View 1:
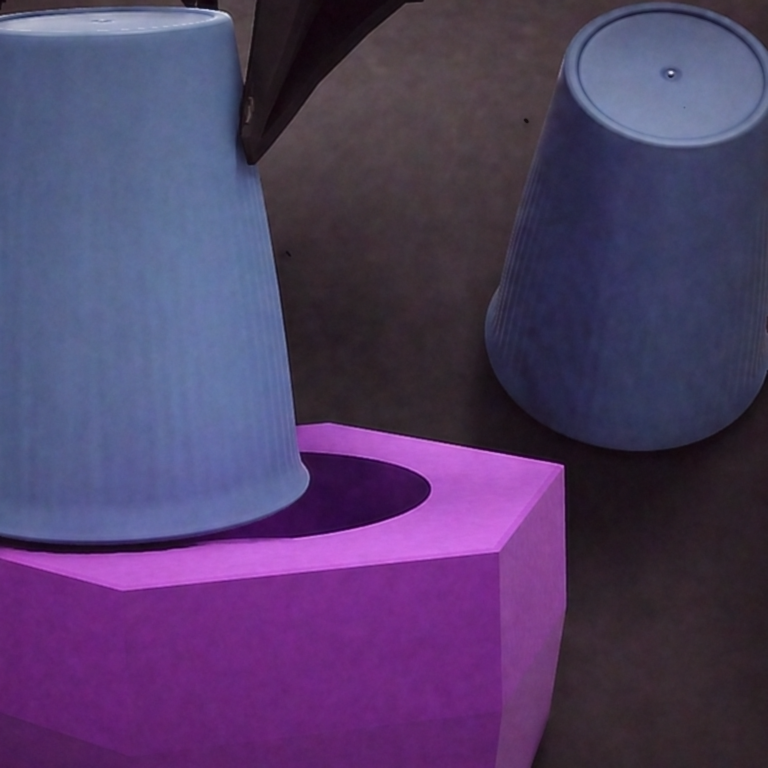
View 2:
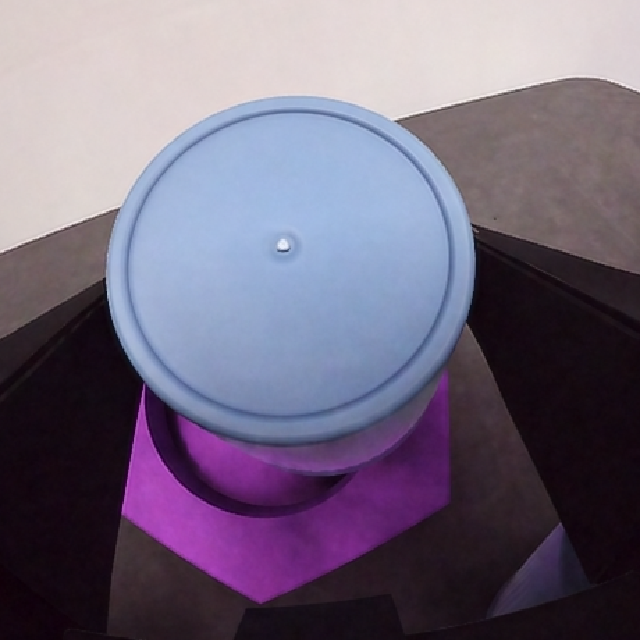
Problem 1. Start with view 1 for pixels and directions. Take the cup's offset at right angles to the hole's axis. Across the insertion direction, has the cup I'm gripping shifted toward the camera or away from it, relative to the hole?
It has shifted toward the camera.

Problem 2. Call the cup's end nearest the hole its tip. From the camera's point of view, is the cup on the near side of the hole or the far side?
The near side.

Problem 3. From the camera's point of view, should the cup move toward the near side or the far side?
Toward the far side.

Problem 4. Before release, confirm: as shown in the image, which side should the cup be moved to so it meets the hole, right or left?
Right

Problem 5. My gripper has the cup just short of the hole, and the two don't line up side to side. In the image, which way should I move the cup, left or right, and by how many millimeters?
Right, 26 mm

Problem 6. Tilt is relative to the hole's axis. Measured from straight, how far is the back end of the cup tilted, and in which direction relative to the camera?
3°, toward the camera

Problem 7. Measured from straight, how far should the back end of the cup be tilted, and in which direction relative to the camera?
3°, away from the camera

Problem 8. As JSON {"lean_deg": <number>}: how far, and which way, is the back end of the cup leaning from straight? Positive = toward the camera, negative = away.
{"lean_deg": 3}
